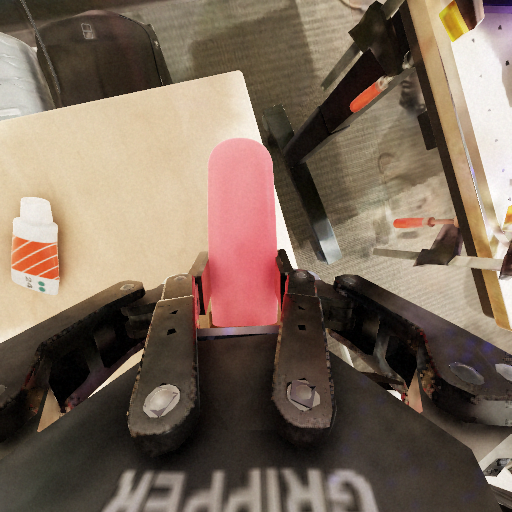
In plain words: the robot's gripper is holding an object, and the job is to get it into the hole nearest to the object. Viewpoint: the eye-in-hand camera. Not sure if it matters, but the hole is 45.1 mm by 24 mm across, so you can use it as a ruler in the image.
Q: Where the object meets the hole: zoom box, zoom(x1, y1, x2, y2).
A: zoom(150, 120, 430, 400)
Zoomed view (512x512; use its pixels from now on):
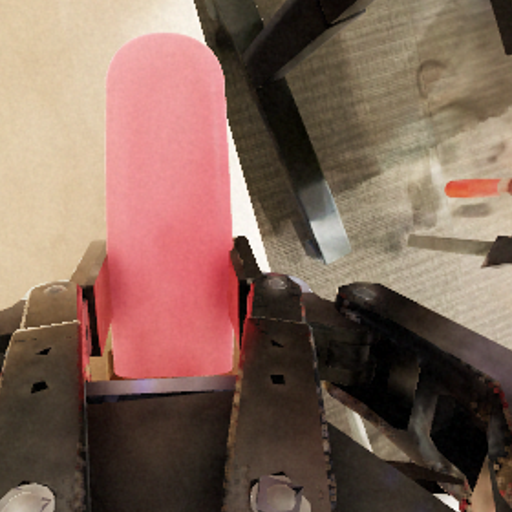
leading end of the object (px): (173,359)
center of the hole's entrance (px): (168,359)
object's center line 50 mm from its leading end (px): (170,228)
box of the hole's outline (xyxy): [105, 334, 235, 388]
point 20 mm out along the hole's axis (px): (166,311)
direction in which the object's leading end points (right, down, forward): [0.01, 0.94, 0.34]
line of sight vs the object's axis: 54°
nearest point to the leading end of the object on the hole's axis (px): (168,356)
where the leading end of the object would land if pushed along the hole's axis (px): (174,362)
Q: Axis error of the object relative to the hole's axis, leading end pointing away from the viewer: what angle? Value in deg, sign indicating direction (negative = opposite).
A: -1
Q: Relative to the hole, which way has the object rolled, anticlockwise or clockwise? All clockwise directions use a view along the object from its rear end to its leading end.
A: clockwise
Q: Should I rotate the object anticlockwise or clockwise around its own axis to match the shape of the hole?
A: anticlockwise
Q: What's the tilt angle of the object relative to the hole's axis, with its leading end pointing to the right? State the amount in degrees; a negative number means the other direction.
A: 0
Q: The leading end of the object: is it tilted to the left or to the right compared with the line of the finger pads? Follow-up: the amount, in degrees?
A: 0°
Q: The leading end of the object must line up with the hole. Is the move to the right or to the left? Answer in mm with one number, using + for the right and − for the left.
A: -2
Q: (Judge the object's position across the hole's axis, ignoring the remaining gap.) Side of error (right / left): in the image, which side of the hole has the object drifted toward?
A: Right
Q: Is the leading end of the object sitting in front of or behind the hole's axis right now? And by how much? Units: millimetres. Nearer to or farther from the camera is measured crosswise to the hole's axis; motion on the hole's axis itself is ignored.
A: in front, 2 mm
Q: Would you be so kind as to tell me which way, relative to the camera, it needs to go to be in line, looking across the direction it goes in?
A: Away from the camera
